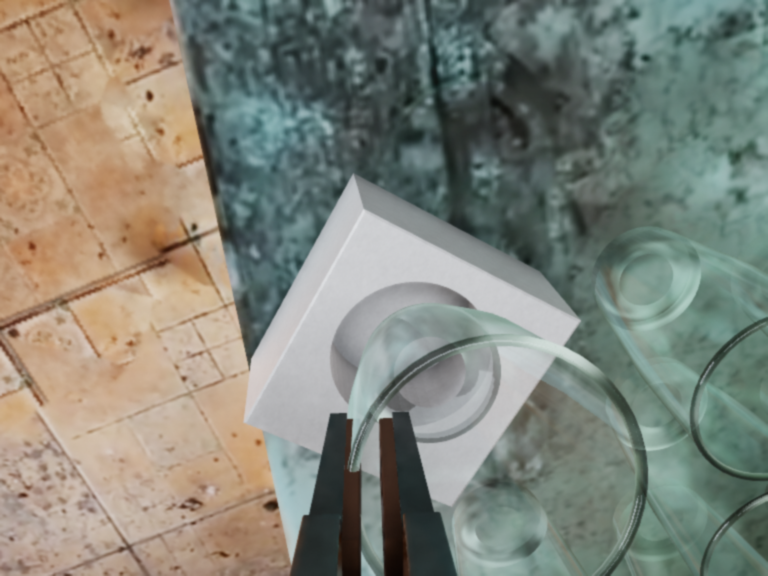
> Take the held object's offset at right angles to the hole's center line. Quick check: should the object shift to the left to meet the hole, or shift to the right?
It should shift to the left.
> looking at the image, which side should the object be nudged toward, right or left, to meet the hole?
left
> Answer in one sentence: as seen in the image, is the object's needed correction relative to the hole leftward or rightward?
Its needed correction is leftward.
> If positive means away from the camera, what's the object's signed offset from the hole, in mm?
-4.5 mm
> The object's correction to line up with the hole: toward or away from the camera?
Away
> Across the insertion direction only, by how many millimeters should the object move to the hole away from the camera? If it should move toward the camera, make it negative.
+4.5 mm
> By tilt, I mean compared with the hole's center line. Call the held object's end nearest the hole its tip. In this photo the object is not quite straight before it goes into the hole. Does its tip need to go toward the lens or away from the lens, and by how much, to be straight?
Toward the lens, 15°
